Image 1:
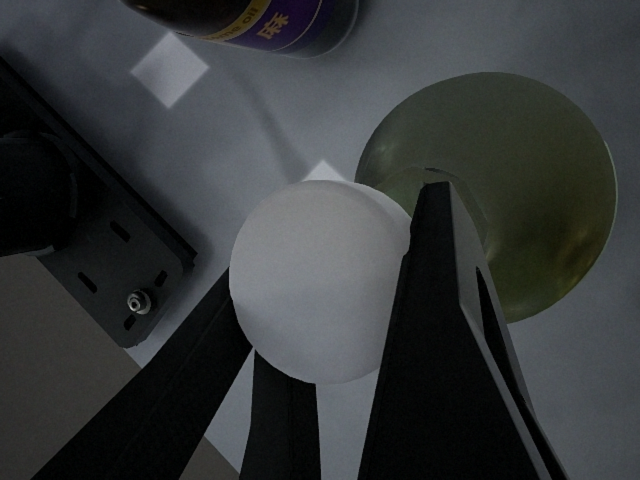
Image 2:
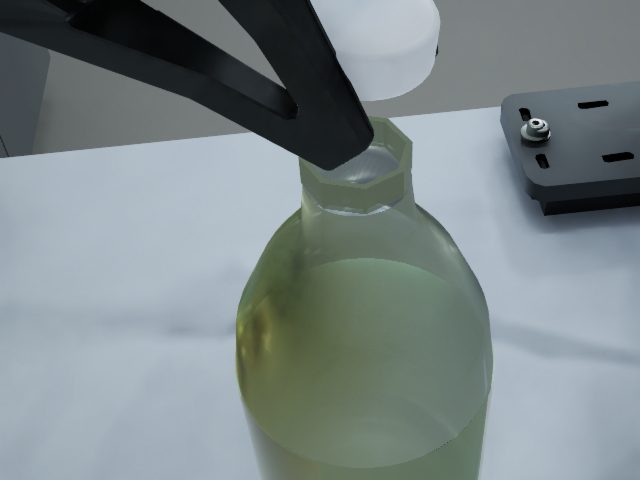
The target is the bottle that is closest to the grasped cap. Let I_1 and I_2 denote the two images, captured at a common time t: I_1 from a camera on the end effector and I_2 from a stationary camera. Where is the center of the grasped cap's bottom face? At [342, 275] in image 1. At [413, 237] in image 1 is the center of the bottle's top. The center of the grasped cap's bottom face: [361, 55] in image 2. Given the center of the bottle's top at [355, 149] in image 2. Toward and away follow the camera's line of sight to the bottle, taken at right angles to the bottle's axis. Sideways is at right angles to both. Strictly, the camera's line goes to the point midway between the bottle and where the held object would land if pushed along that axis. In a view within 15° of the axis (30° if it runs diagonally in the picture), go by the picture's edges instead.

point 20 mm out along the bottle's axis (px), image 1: [381, 255]
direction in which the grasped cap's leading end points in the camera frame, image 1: [0.42, -0.05, 0.91]
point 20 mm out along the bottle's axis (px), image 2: [352, 77]
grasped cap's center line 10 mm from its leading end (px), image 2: [364, 17]
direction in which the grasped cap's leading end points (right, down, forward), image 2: [-0.03, 0.65, 0.76]
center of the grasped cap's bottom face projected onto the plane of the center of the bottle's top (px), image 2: [363, 128]
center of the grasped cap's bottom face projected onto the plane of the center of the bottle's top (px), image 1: [379, 254]
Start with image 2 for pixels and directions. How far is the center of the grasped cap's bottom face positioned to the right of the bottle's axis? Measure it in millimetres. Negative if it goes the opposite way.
2.0
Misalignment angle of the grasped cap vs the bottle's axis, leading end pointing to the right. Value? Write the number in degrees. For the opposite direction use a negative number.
-5
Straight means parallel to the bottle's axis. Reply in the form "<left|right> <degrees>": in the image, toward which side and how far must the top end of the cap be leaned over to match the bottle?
left 5
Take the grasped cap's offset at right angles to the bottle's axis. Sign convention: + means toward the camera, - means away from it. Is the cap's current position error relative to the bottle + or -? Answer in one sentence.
The error is -.
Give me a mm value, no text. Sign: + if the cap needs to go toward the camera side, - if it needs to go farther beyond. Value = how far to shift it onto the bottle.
7.4
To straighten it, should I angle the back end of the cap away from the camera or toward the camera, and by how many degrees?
Away from the camera, 3 degrees
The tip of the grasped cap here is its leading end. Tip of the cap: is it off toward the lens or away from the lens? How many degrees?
Away from the lens, 3°
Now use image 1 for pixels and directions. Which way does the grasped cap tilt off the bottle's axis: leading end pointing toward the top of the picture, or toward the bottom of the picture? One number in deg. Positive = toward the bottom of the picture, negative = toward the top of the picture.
6
